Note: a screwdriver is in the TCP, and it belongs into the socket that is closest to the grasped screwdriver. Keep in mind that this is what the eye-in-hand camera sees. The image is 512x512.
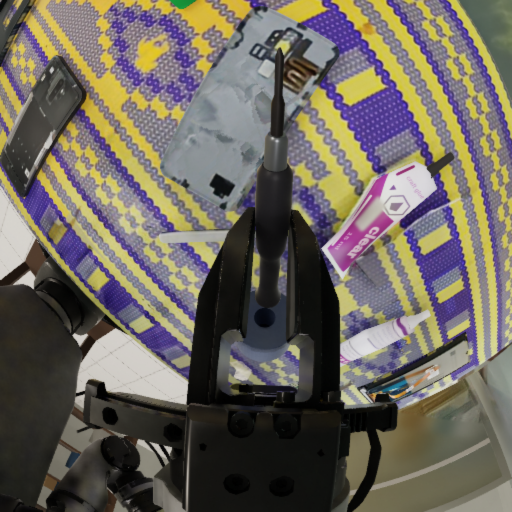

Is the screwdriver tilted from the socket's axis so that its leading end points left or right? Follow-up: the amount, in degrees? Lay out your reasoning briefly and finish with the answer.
Leading end at [267, 296]
50 mm back along its center line: [271, 243]
If it were straight, that would be at [272, 243]
The difference has a component of 1.4 px left
At about 2.23 px/mm, that's 1.4 / 2.23 = 0.6 mm
Its rear end leans asin(0.6 / 50) = 1° that way, so its leading end points right
Answer: right, 1°

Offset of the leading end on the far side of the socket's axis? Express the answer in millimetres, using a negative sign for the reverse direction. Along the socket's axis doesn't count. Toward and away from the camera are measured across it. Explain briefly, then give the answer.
Leading end at [267, 296], socket at [264, 317]
Gap along the axis ≈ 41.4 mm
Pushed straight in, it lands at [265, 322]
Its miss has a component of 5.4 px to the near side
Scale that way ≈ 1.21 px/mm
Offset = 5.4 / 1.21 = 4.5 mm
Answer: -4.5

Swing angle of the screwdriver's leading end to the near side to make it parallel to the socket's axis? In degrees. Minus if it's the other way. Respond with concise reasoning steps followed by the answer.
Leading end at [267, 296]
50 mm back along its center line: [271, 243]
If it were straight, that would be at [272, 243]
The difference has a component of 0.3 px to the near side
At about 1.7 px/mm, that's 0.3 / 1.7 = 0.2 mm
Its rear end leans asin(0.2 / 50) = 0° that way
Answer: 0

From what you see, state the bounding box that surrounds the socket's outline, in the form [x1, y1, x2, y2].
[253, 307, 275, 327]

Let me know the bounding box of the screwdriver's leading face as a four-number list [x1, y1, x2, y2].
[254, 285, 280, 308]

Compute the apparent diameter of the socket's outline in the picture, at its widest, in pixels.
22 px

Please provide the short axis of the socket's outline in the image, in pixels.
20 px

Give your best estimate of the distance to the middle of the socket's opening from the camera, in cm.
19.6 cm

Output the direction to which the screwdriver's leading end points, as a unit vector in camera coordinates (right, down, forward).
[0.01, 0.61, 0.79]

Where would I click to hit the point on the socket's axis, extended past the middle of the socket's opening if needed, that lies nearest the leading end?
[267, 290]
